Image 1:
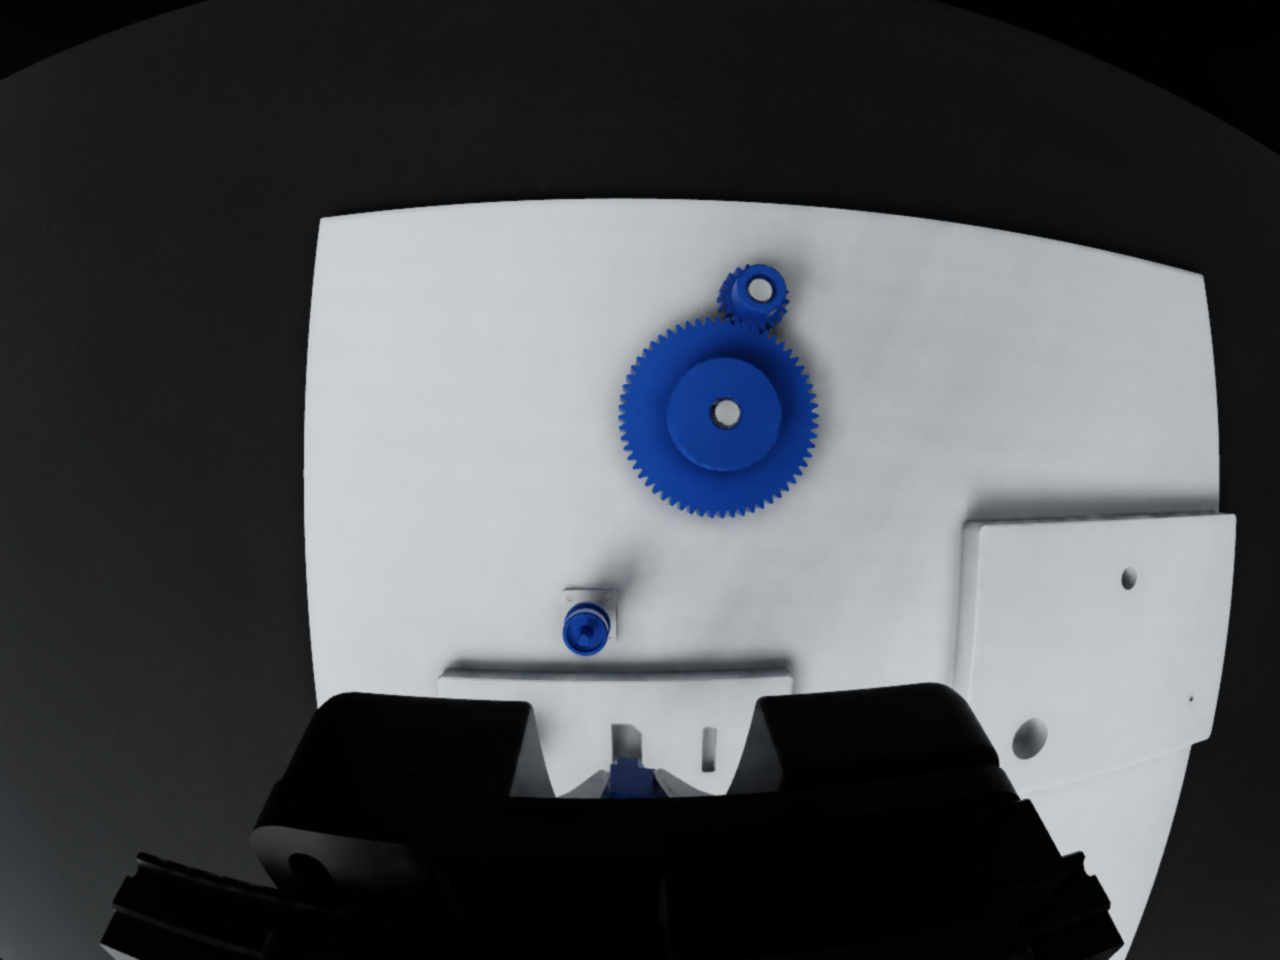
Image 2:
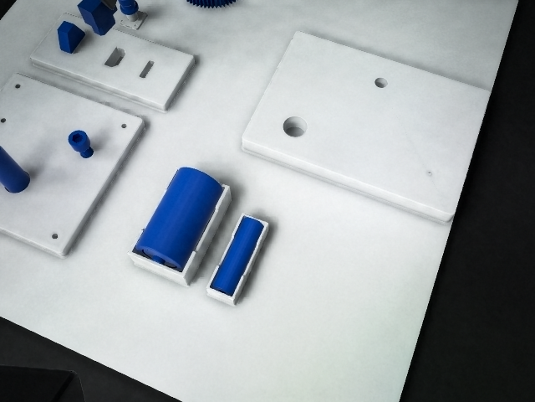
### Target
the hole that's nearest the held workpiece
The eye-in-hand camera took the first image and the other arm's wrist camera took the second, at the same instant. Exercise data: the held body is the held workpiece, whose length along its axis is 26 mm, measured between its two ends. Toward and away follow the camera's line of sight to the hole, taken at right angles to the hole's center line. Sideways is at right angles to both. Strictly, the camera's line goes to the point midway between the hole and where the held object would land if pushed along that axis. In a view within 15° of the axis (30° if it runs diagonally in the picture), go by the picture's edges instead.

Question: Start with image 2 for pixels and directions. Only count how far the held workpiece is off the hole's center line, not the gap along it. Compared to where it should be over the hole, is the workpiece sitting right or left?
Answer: right
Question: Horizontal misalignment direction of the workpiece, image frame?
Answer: right
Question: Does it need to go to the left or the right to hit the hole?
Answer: left
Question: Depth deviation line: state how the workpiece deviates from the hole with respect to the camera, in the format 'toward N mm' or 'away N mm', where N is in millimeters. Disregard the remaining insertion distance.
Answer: away 1.8 mm
